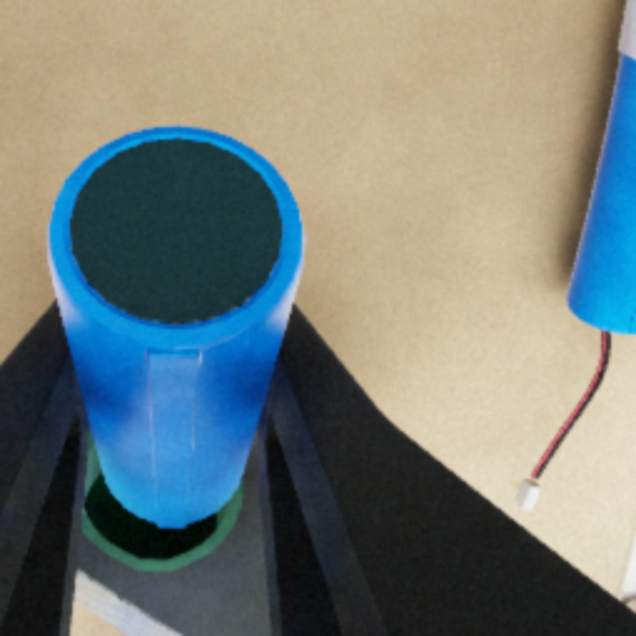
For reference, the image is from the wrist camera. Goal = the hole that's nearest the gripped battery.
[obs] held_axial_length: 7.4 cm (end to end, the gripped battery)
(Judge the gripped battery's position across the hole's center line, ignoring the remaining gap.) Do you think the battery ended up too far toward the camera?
No
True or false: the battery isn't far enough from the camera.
False
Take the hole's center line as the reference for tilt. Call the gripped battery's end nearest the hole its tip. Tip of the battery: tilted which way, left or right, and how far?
3° to the right
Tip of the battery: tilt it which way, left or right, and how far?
3° to the left
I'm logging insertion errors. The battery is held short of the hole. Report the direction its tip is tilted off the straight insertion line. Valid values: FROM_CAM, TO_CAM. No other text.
FROM_CAM
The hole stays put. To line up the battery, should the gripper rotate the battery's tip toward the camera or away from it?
Rotate the tip 2° toward the camera.
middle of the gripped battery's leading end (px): (172, 460)
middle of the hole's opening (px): (155, 486)
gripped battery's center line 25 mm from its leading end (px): (173, 412)
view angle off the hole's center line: 15 deg
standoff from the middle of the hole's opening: 1.4 mm
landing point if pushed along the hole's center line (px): (172, 463)
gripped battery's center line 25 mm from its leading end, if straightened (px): (185, 406)
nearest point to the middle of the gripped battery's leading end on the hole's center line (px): (156, 484)
